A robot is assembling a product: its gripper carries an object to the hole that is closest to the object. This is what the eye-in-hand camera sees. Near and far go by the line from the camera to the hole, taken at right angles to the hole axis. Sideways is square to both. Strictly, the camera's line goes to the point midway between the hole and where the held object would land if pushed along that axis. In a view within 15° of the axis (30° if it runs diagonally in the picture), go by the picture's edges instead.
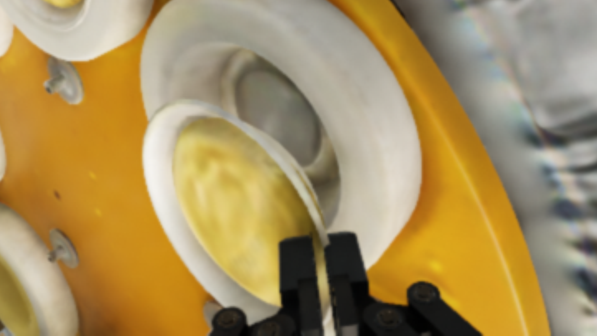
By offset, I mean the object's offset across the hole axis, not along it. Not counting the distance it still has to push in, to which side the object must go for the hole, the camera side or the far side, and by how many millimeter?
To the far side, 3.3 mm.

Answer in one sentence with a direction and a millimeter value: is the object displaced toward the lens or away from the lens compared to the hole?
It is displaced 3.3 mm toward the lens.

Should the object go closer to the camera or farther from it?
Farther

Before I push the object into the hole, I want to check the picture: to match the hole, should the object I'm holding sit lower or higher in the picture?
higher

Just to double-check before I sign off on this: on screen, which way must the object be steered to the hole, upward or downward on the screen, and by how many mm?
Upward, 13.9 mm
